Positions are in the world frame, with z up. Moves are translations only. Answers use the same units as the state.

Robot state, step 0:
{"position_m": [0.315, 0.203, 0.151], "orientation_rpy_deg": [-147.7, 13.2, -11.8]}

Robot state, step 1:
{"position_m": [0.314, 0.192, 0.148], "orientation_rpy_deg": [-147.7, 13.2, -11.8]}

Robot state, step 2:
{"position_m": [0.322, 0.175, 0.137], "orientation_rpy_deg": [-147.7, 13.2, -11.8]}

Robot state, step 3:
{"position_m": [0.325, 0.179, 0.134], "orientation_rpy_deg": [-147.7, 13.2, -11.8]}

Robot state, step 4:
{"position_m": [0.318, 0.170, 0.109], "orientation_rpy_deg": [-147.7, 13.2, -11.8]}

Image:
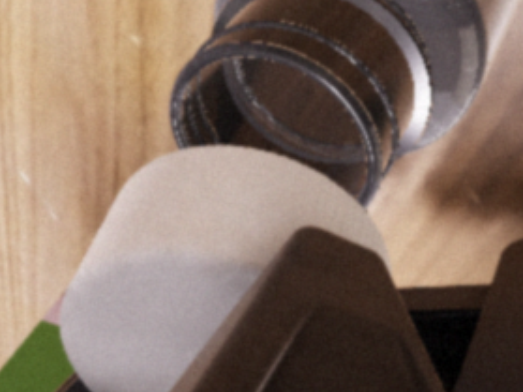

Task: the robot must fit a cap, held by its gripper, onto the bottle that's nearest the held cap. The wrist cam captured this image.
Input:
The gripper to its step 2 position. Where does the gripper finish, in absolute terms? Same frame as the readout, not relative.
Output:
[0.322, 0.175, 0.137]
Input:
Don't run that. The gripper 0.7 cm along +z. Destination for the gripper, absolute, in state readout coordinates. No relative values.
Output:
[0.318, 0.170, 0.116]
